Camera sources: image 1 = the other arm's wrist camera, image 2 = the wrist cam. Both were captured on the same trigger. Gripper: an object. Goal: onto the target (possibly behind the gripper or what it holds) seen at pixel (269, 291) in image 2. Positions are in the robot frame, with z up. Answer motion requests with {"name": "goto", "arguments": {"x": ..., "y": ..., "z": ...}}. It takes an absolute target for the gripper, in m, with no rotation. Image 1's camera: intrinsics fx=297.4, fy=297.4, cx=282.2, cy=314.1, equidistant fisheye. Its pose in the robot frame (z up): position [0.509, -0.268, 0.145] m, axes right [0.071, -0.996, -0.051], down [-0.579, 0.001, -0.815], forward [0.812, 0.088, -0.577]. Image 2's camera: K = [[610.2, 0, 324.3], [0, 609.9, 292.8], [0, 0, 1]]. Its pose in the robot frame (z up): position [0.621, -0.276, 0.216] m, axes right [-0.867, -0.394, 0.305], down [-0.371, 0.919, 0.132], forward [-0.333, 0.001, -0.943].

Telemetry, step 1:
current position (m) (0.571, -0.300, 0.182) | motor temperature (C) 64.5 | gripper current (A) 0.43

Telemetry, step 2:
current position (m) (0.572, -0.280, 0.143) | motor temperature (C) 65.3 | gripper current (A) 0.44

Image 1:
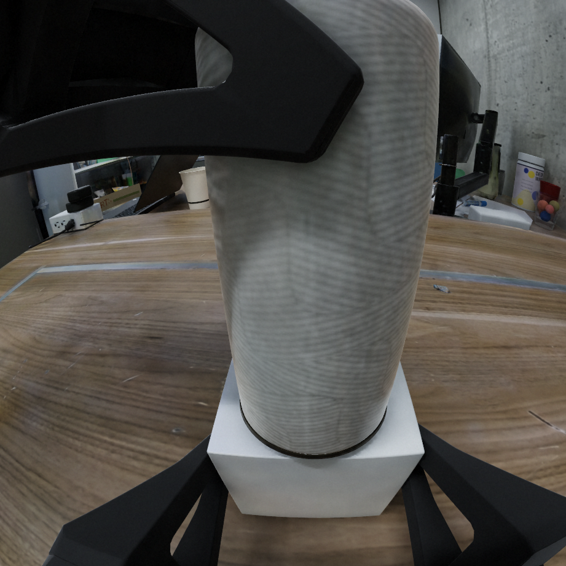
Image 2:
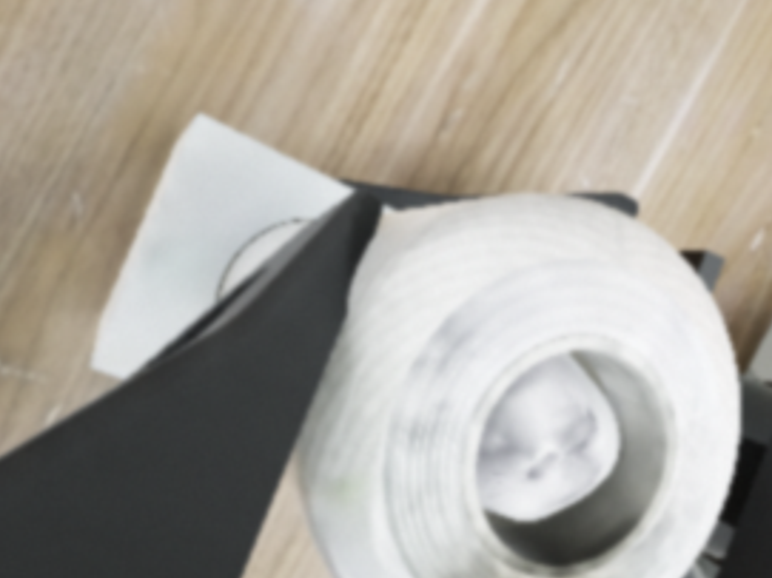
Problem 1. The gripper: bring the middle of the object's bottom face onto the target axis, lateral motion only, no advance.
{"name": "goto", "arguments": {"x": 0.583, "y": -0.281, "z": 0.143}}
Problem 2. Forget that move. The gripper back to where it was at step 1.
{"name": "goto", "arguments": {"x": 0.571, "y": -0.300, "z": 0.182}}
